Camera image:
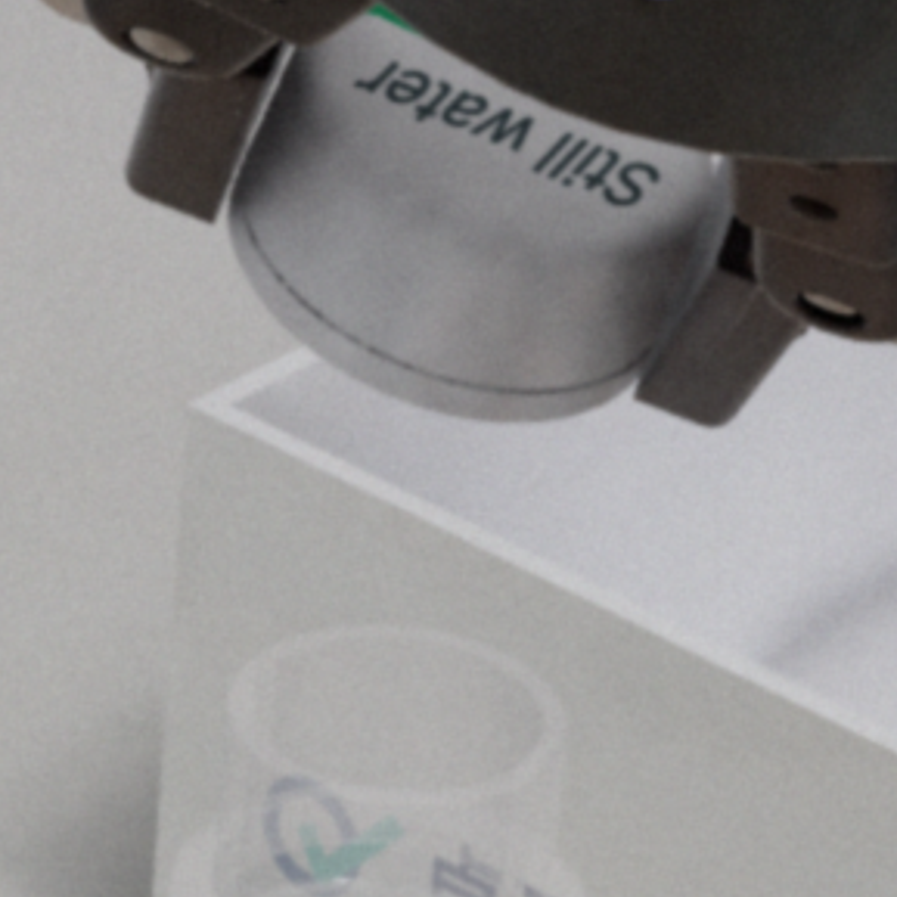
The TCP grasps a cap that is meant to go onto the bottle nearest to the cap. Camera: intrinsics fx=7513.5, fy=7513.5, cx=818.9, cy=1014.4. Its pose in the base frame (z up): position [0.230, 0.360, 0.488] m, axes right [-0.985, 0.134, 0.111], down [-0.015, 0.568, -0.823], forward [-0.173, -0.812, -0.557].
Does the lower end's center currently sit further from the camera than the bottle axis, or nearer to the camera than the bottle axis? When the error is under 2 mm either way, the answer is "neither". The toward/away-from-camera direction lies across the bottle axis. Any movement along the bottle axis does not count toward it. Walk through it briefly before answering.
Lower end at (442, 271), bottle at (397, 711)
Gap along the axis ≈ 35.0 mm
Pushed straight on, it lands at (403, 680)
Its miss has a component of 30.9 px further from the camera
Scale that way ≈ 7.05 px/mm
Offset = 30.9 / 7.05 = 4.4 mm
Answer: further
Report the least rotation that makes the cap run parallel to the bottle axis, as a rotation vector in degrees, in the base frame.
[11, 12, 0]
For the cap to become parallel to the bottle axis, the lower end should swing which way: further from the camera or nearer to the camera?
nearer
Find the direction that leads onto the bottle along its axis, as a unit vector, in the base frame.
[0.00, 0.00, -1.00]
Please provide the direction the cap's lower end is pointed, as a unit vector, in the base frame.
[0.21, -0.19, -0.96]
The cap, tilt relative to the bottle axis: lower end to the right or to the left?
left
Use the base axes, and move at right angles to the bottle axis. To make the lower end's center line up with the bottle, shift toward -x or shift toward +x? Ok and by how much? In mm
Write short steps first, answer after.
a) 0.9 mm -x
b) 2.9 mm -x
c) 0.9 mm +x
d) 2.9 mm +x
Move to the right ≈ -0.3 mm, along [-0.99, 0.14, 0.00]
Move further from the camera ≈ -4.4 mm, along [-0.14, -0.99, 0.00]
x: -0.3 × -0.99 + -4.4 × -0.14 = 0.9 mm
Answer: c
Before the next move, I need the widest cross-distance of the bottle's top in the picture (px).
340
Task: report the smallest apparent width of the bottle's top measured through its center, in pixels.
180
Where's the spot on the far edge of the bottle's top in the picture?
(405, 622)
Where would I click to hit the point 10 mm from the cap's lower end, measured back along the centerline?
(485, 167)
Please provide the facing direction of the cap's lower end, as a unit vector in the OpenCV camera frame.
[-0.34, 0.68, 0.65]
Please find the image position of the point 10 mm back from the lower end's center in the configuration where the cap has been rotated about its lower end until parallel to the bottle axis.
(454, 148)
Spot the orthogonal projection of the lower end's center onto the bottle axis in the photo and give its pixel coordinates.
(436, 299)
